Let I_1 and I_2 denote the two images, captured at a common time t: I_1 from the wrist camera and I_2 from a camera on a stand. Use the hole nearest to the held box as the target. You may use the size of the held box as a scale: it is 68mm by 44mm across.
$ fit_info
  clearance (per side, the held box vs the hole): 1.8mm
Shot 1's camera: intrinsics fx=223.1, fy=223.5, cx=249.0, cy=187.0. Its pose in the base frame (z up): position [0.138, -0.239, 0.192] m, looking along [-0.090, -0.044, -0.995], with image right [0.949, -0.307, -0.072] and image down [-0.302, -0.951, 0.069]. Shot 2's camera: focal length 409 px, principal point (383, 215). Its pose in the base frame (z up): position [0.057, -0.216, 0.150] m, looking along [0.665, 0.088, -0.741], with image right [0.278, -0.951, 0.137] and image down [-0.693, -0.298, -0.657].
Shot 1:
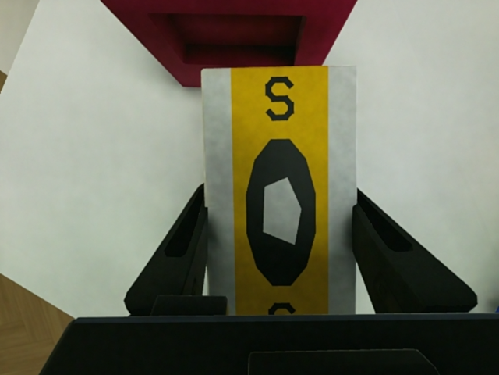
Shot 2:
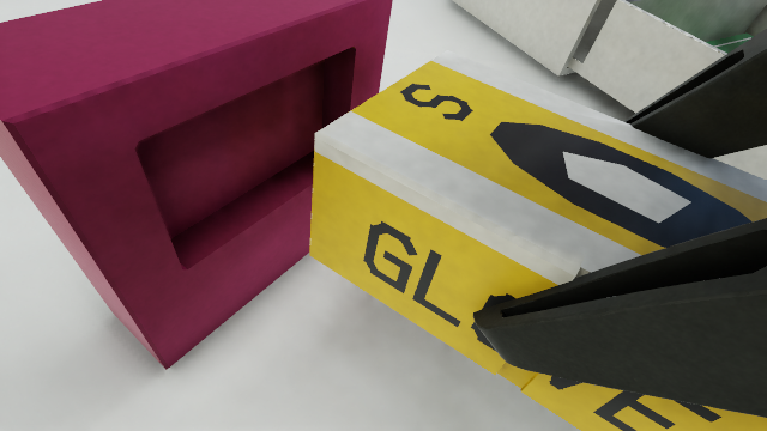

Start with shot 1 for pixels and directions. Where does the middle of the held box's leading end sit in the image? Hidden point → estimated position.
(274, 86)
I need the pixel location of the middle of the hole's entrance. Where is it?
(232, 44)
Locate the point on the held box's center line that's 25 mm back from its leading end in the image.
(274, 134)
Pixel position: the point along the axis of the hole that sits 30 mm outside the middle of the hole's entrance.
(229, 101)
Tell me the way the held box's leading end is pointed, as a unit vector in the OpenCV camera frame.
[-0.02, -1.00, -0.05]
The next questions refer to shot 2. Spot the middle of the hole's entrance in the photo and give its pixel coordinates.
(272, 155)
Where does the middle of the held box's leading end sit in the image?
(380, 146)
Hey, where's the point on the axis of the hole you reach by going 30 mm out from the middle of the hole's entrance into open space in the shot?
(347, 207)
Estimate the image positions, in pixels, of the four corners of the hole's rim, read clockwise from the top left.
(133, 144), (356, 45), (345, 161), (183, 272)
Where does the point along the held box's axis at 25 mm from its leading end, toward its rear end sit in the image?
(450, 182)
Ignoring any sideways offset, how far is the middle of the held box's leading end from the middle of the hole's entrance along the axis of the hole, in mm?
22 mm
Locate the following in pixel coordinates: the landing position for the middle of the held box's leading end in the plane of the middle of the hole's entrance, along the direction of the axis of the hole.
(327, 114)
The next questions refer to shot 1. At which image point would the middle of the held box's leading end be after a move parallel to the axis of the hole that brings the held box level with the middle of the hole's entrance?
(277, 42)
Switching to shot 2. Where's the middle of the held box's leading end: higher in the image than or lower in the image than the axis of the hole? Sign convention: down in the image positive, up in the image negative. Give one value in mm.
-20
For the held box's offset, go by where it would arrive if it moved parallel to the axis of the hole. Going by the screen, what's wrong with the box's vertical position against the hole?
It's high
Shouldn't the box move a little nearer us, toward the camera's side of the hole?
Yes
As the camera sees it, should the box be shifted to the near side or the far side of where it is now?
the near side
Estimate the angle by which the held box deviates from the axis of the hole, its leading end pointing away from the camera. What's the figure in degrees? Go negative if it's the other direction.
-2
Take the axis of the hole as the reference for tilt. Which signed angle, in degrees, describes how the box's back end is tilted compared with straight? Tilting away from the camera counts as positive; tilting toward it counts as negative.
+2°
